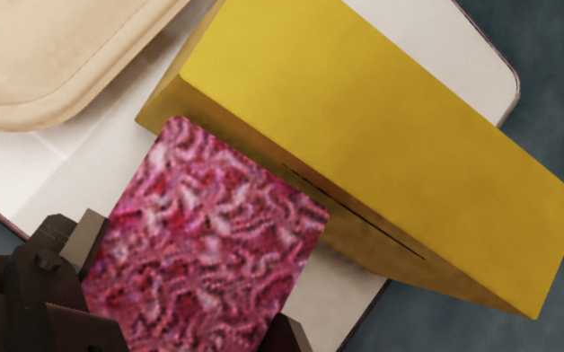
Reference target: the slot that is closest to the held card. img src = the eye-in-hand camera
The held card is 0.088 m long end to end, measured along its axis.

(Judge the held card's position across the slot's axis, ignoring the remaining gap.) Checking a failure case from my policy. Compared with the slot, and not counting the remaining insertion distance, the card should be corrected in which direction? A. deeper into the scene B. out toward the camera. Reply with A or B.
A

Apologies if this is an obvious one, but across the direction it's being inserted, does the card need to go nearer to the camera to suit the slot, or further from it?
further

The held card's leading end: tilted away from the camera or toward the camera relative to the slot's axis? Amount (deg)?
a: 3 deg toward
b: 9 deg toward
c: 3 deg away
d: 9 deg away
a

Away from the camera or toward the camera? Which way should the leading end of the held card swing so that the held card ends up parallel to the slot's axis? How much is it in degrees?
away, 3 deg

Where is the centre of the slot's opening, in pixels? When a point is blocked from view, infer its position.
(356, 214)

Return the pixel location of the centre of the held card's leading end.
(257, 163)

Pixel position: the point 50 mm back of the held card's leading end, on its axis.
(168, 317)

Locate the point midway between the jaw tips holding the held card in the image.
(179, 300)

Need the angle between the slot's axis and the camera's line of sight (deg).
78 deg

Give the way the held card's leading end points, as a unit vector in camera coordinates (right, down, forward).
[0.49, -0.86, 0.16]

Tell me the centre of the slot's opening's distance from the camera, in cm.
16.8 cm

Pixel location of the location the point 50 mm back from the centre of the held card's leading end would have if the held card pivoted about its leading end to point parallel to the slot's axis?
(166, 317)

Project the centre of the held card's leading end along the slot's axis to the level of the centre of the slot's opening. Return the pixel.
(262, 153)

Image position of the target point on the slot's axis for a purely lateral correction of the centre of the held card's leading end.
(351, 223)
